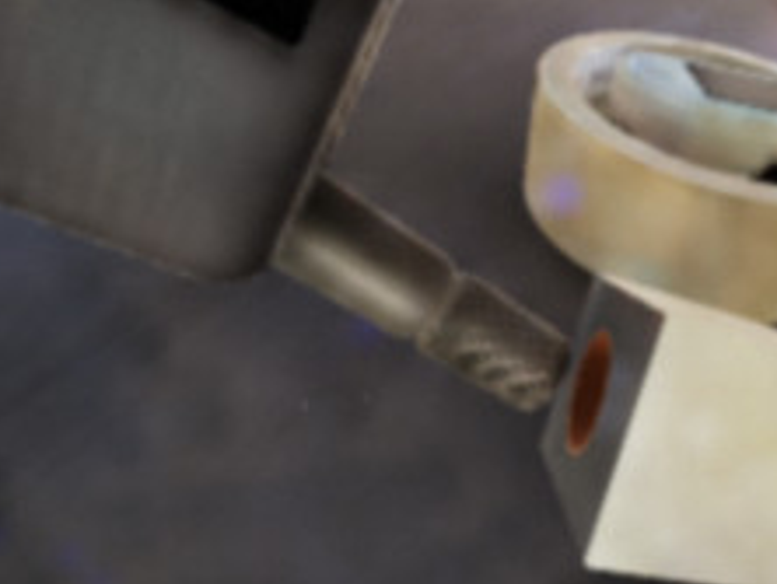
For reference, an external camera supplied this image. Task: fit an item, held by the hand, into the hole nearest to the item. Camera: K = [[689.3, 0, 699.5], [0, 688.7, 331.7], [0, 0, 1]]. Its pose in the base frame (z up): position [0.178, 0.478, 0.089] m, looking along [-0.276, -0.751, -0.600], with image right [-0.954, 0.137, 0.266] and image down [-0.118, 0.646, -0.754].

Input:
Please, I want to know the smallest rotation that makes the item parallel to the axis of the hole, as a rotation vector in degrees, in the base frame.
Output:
[0, 22, 1]

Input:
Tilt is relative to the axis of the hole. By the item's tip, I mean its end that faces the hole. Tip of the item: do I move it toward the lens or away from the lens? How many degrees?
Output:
Toward the lens, 14°

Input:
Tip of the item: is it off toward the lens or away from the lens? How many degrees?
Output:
Away from the lens, 14°

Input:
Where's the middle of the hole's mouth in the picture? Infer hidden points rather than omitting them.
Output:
(587, 390)

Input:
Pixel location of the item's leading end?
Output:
(548, 376)

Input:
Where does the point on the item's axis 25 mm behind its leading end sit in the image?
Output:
(330, 237)

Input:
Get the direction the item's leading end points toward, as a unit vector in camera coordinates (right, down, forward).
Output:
[0.65, 0.53, 0.54]

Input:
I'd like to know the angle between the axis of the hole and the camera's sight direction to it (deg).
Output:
75 degrees

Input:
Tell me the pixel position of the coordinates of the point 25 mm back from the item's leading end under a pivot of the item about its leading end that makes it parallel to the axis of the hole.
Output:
(291, 313)
